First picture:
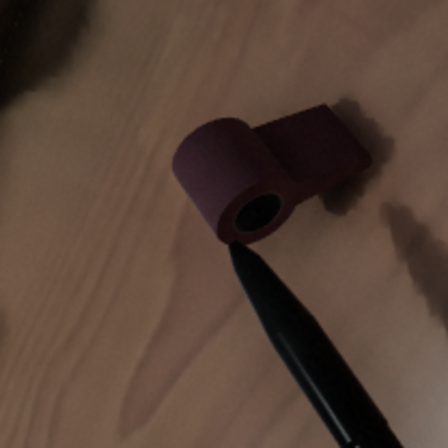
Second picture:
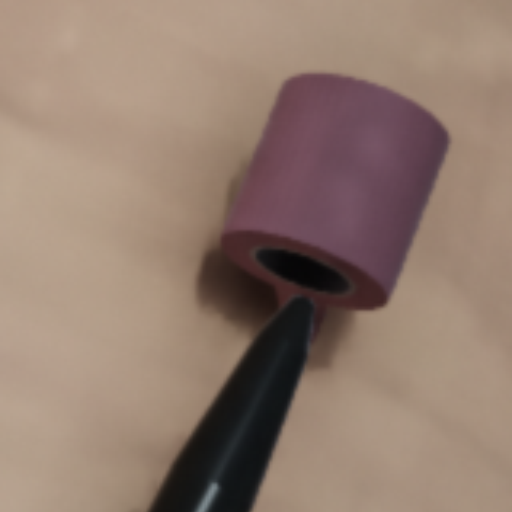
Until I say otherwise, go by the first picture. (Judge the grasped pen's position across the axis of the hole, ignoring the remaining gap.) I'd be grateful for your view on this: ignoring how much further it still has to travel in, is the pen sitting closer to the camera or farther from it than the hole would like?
closer
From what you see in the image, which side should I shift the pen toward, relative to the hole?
The right
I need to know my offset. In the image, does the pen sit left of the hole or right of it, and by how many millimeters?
Left of it, 6.8 mm
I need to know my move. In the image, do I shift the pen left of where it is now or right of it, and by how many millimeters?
Right of it, 6.8 mm
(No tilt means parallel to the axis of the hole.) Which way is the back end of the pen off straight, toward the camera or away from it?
Away from the camera, by 5°.
